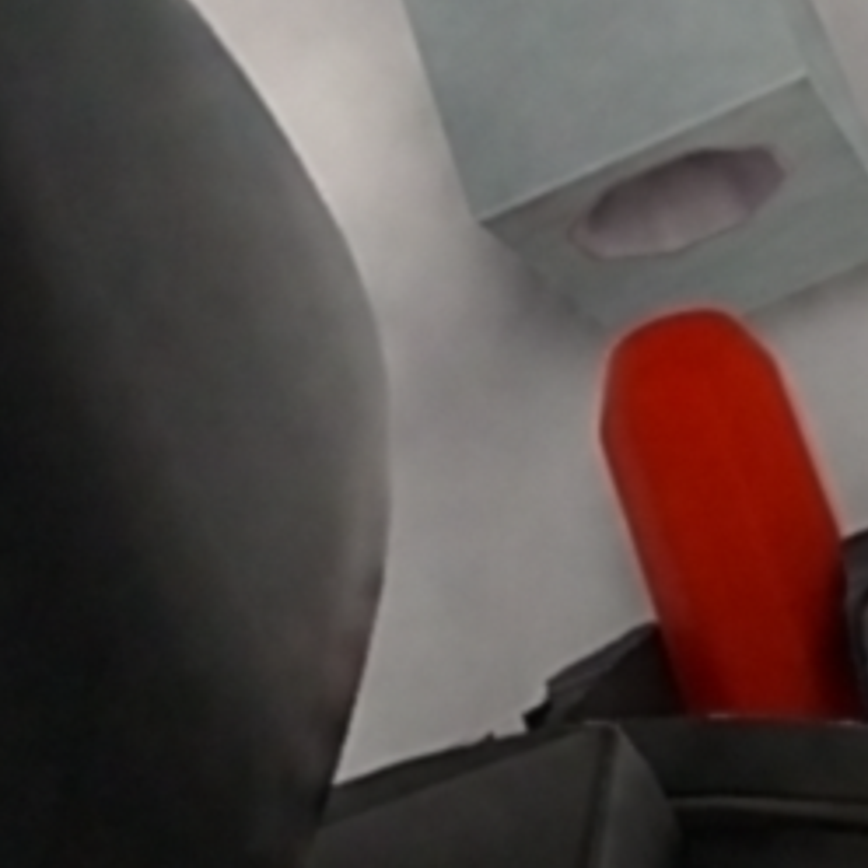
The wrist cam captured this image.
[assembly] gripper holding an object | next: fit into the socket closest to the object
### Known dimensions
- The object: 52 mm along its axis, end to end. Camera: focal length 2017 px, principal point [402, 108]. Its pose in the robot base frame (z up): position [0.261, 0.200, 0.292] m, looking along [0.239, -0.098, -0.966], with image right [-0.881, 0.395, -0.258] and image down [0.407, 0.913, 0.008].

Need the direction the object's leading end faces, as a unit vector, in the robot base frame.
[0.00, -0.90, -0.44]

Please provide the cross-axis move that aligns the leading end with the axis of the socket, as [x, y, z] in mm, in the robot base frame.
[-5.6, -0.1, 0.2]
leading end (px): [670, 339]
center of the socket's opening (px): [681, 204]
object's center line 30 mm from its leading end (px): [776, 639]
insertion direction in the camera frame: [-0.26, -0.84, 0.47]
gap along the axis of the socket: 12.3 mm
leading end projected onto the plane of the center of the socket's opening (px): [629, 227]
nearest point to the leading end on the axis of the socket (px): [723, 316]
